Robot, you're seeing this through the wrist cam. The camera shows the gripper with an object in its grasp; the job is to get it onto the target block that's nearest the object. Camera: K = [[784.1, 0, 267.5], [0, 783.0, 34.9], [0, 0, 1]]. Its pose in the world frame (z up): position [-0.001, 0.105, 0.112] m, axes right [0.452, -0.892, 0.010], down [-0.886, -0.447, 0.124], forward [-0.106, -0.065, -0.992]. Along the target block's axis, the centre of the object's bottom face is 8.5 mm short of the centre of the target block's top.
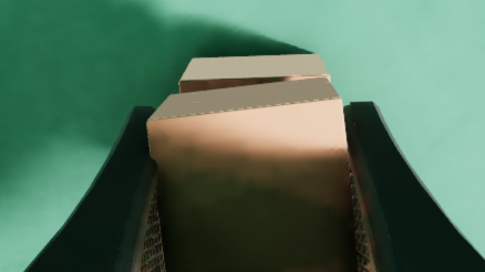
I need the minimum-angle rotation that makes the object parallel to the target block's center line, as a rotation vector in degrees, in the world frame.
[2, -3, 0]
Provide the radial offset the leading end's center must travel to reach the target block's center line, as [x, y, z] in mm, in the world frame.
[0.0, 0.0, 0.0]
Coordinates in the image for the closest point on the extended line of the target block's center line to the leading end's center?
[257, 160]
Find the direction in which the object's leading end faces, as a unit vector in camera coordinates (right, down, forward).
[0.00, -0.06, 1.00]
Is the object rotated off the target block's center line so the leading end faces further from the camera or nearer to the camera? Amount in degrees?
further, 4°
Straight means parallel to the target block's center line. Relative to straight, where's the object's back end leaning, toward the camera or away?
It's leaning toward the camera.
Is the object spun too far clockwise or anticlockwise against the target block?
anticlockwise
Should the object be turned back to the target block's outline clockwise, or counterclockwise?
clockwise
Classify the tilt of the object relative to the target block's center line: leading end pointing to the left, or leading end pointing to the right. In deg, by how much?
0°
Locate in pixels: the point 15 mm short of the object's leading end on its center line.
[255, 179]
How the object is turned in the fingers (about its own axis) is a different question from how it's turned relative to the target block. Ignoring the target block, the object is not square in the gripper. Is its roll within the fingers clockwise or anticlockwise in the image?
Anticlockwise
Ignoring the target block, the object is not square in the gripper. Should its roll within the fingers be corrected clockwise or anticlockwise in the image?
Clockwise
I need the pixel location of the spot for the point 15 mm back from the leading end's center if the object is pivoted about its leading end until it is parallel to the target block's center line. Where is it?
[256, 184]
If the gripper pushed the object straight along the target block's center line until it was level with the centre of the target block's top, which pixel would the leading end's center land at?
[257, 148]
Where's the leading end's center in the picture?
[256, 160]
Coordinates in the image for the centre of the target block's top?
[257, 148]
